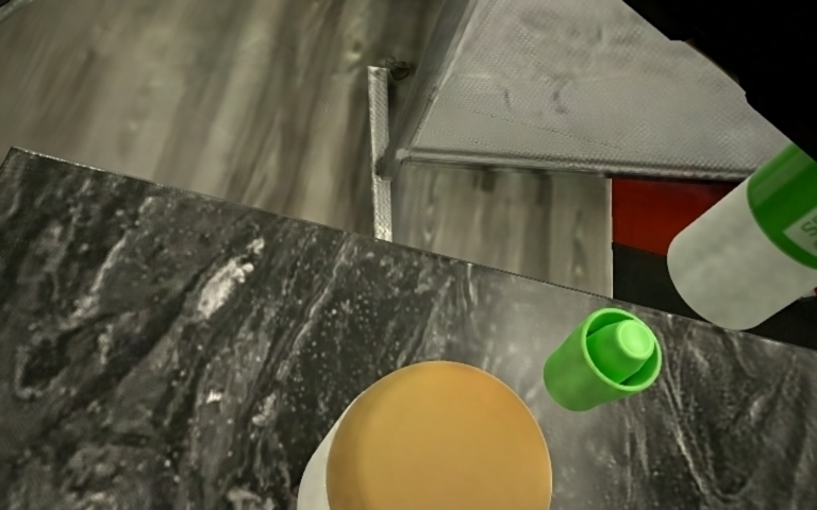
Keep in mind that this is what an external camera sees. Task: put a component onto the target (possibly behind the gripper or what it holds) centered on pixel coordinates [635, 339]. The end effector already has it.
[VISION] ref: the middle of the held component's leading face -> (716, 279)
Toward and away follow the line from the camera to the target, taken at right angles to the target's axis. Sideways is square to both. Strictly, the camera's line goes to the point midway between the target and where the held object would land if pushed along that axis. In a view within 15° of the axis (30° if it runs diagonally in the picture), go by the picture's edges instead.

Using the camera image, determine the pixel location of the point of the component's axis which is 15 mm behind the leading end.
(784, 229)
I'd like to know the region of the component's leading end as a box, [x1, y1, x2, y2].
[664, 230, 766, 331]
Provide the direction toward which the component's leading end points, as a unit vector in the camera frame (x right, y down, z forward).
[-0.28, 0.50, 0.82]
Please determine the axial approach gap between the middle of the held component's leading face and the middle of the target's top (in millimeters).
33 mm
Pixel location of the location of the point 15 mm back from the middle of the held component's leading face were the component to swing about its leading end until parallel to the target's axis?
(783, 234)
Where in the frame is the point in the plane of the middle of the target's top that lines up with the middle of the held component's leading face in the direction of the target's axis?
(612, 347)
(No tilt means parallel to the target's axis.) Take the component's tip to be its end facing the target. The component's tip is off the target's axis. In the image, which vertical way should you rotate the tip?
Up
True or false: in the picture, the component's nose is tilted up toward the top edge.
False
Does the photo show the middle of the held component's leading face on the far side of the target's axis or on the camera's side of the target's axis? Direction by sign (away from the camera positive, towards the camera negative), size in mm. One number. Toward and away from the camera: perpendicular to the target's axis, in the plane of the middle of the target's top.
-6
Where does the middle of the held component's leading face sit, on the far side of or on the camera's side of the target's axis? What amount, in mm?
camera's side, 6 mm
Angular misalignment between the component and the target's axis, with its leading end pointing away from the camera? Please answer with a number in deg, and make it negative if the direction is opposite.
-3
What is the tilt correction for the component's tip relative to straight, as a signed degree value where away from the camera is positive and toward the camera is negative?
+3°
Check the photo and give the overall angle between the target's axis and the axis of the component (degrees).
4°
